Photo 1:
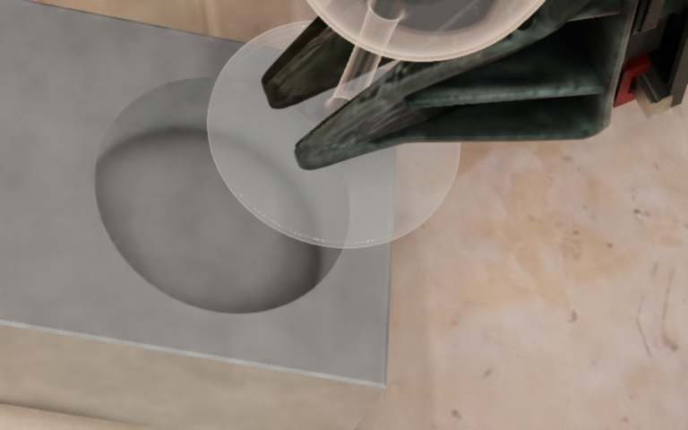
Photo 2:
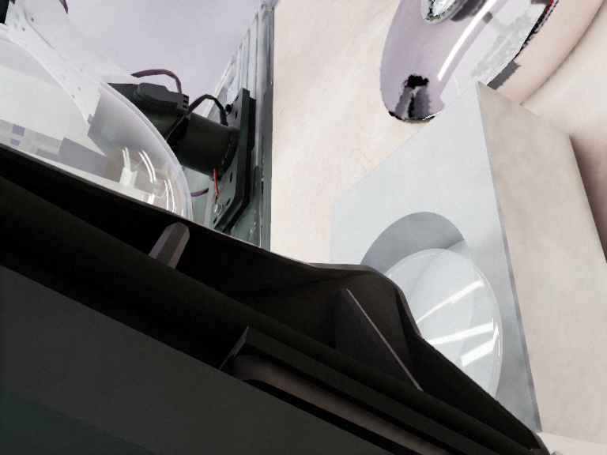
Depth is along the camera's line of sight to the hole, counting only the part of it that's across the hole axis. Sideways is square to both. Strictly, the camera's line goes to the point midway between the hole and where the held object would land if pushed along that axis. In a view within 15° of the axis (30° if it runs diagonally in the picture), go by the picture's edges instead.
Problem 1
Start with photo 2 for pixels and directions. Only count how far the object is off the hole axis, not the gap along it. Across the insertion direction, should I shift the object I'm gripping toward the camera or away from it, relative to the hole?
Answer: I should shift it away from the camera.
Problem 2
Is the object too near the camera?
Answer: Yes
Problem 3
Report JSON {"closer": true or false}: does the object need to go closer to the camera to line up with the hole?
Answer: {"closer": false}
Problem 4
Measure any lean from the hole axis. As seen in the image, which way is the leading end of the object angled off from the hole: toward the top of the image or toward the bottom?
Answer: bottom
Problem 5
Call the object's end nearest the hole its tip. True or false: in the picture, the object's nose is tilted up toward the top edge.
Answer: False
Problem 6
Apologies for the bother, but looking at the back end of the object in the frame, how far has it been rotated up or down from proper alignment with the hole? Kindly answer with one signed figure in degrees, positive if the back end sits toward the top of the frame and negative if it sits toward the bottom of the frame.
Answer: +4.5°
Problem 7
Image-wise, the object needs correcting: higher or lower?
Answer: Higher
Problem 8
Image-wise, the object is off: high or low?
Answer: Low
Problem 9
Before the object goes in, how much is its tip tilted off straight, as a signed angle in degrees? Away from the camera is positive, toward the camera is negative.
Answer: -1.6°
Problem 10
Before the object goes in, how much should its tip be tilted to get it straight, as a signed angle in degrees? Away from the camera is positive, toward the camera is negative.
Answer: +1.6°
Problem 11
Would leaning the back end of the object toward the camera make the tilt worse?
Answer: No
